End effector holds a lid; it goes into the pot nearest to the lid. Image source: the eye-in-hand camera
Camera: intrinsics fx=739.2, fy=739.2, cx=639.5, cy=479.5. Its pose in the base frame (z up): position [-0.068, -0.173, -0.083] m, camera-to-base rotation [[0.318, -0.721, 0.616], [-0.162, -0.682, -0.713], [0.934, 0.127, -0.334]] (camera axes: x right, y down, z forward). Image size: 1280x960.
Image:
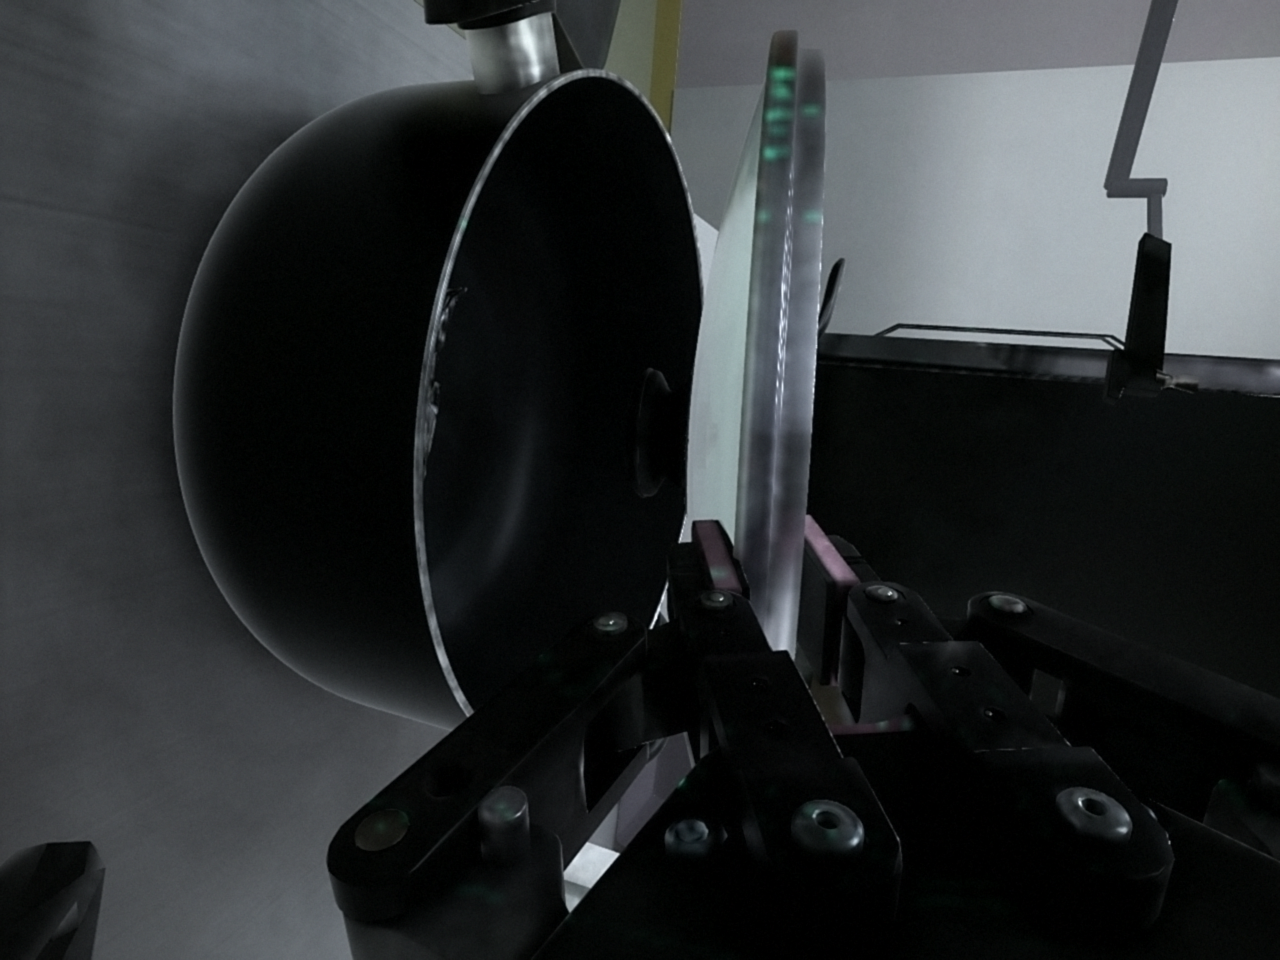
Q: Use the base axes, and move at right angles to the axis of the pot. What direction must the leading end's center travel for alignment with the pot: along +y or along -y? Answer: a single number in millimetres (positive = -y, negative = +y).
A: 8

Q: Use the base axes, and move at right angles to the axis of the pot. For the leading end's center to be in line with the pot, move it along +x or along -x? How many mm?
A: 10 mm +x

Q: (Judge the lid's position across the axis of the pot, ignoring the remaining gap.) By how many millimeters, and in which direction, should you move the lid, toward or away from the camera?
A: 13 mm away from the camera

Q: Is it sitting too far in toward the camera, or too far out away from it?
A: Too far in toward the camera

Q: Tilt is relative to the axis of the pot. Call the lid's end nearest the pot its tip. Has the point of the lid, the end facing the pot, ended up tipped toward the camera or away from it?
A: Toward the camera

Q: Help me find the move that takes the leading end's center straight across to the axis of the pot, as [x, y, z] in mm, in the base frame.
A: [9.6, -8.2, 0.0]

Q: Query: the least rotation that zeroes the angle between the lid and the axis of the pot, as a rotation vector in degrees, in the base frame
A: [-5, -10, 0]

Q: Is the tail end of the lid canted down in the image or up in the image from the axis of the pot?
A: up
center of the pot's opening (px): [615, 429]
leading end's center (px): [626, 433]
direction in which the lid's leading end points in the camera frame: [-0.98, -0.06, 0.17]
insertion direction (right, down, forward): [-0.93, -0.13, 0.33]
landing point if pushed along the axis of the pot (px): [603, 430]
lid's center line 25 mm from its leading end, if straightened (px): [692, 440]
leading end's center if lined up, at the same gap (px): [638, 431]
